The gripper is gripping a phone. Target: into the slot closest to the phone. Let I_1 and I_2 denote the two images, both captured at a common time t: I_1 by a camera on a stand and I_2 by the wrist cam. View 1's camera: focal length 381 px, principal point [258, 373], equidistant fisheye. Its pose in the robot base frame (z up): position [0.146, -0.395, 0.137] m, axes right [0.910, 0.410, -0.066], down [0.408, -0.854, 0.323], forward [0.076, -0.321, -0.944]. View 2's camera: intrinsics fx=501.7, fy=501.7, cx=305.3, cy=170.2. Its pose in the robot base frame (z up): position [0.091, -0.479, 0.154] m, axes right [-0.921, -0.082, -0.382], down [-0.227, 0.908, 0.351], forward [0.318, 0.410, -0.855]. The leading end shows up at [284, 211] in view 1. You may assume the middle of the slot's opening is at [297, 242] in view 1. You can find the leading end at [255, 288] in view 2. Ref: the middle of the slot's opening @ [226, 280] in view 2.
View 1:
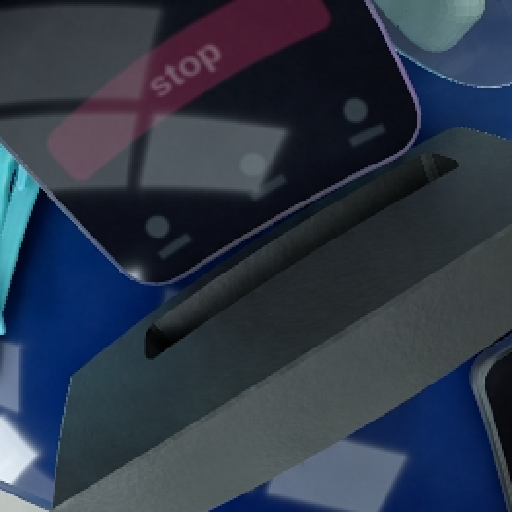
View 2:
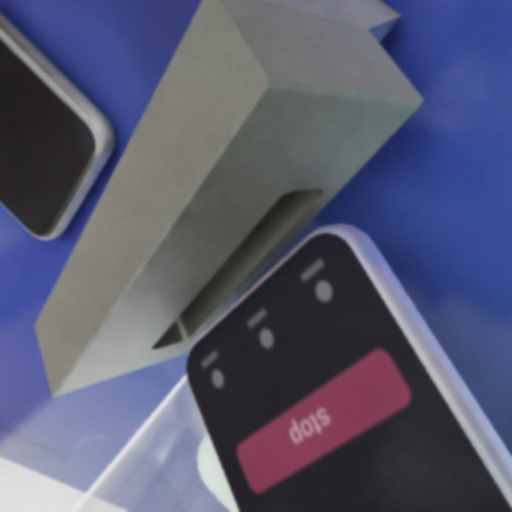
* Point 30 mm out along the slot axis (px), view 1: [220, 121]
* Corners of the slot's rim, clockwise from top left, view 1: [145, 329], [428, 150], [465, 163], [145, 364]
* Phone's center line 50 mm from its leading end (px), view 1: [154, 28]
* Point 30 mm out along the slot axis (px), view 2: [274, 384]
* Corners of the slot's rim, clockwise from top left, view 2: [285, 191], [327, 187], [187, 339], [148, 351]
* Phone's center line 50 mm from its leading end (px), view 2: [343, 464]
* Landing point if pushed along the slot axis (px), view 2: [250, 277]
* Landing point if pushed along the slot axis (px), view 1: [291, 223]
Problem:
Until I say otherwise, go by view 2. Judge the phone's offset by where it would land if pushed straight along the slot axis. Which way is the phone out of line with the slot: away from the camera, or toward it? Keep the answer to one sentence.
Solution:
It is out of line away from the camera.
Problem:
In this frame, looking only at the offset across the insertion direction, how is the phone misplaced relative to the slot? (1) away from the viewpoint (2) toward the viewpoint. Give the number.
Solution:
1
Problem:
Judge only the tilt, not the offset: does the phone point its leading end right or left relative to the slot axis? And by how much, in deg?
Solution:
Left, 1°
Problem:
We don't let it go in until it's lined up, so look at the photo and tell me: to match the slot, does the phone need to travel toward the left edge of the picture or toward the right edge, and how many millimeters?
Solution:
Toward the left edge, 6 mm
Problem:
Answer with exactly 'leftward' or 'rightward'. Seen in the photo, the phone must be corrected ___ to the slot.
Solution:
leftward
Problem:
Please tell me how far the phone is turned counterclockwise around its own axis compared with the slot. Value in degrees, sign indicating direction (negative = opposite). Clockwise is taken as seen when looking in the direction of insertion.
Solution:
-8
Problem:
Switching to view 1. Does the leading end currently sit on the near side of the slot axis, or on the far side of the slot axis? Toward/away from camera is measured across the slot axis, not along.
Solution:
Far side
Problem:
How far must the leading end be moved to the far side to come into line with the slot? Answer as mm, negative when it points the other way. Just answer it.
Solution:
-10
